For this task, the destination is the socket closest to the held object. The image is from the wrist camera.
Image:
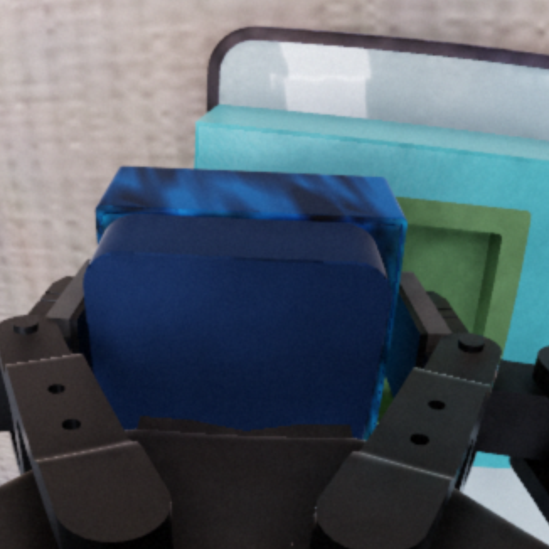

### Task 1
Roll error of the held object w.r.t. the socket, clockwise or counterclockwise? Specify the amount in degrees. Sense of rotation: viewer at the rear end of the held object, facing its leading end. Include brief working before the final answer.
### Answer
Across its leading end, its midline runs from [123, 279] to [379, 291]
Matched to the socket, that would run from [123, 278] to [379, 292]
So it's rolled about 0°
Answer: 0 degrees

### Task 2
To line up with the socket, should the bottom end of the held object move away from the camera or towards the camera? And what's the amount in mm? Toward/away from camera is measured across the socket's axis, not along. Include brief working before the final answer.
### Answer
Leading end at [251, 286], socket at [369, 330]
Gap along the axis ≈ 17.7 mm
Pushed straight in, it lands at [262, 259]
Its miss has a component of 51.2 px towards the camera
Scale that way ≈ 3.07 px/mm
Offset = 51.2 / 3.07 = 16.7 mm
Answer: 16.7 mm away

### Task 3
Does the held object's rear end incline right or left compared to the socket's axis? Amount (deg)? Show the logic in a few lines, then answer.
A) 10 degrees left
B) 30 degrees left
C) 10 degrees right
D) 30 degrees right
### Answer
Leading end at [251, 286]
30 mm back along its center line: [249, 358]
If it were straight, that would be at [226, 347]
The difference has a component of 24.1 px right
At about 4.58 px/mm, that's 24.1 / 4.58 = 5.3 mm
Its rear end leans asin(5.3 / 30) = 10° that way, so its leading end points left
Answer: C

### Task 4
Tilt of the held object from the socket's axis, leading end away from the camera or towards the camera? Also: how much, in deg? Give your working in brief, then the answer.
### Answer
If it were straight, the held object would be seen about 29° from end-on
It's seen about 32° from end-on
Its rear end leans 32 - 29 = 3° away from the camera, so its leading end points towards the camera
Answer: 3 degrees towards

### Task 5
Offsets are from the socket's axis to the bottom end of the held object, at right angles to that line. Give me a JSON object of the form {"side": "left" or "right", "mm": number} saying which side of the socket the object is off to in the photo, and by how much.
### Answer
{"side": "left", "mm": 34.1}

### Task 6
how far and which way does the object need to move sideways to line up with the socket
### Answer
34.1 mm right

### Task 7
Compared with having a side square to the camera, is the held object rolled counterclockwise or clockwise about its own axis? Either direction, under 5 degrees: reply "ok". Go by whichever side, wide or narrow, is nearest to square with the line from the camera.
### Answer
ok

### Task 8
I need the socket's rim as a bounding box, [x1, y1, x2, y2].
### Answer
[243, 206, 511, 430]

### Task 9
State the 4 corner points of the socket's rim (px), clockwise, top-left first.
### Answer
[258, 206], [511, 235], [459, 430], [243, 404]

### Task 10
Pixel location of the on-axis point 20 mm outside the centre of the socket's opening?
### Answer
[368, 367]

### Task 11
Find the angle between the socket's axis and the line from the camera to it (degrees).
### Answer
30

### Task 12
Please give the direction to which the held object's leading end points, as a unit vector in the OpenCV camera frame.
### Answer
[0.04, -0.38, 0.93]

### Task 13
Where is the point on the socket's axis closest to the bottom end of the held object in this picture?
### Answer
[368, 363]
